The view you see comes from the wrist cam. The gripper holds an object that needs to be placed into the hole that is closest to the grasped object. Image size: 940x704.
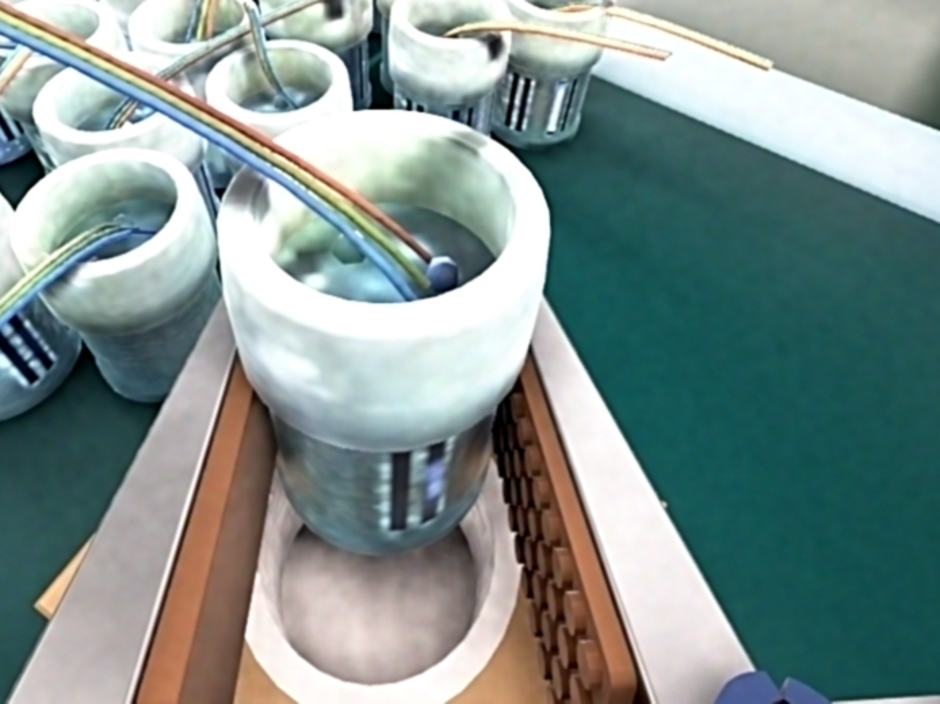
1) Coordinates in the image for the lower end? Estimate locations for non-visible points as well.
(384, 441)
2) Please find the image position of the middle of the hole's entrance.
(378, 535)
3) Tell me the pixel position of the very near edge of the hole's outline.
(380, 685)
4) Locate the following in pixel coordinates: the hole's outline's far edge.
(376, 420)
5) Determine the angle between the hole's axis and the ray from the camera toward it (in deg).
15°
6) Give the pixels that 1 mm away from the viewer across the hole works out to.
7.4
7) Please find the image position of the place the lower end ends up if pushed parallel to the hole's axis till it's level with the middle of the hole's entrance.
(384, 449)
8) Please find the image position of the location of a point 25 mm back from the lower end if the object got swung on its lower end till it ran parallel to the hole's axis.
(383, 365)
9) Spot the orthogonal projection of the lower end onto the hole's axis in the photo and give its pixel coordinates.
(377, 528)
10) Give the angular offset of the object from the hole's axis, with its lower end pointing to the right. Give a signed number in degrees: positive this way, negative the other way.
0
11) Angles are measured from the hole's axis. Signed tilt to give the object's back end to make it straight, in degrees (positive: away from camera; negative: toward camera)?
-5°
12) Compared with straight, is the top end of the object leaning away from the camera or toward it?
Away
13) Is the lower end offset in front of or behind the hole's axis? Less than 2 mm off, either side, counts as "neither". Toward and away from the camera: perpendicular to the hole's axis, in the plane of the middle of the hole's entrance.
behind
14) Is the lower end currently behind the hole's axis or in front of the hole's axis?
behind
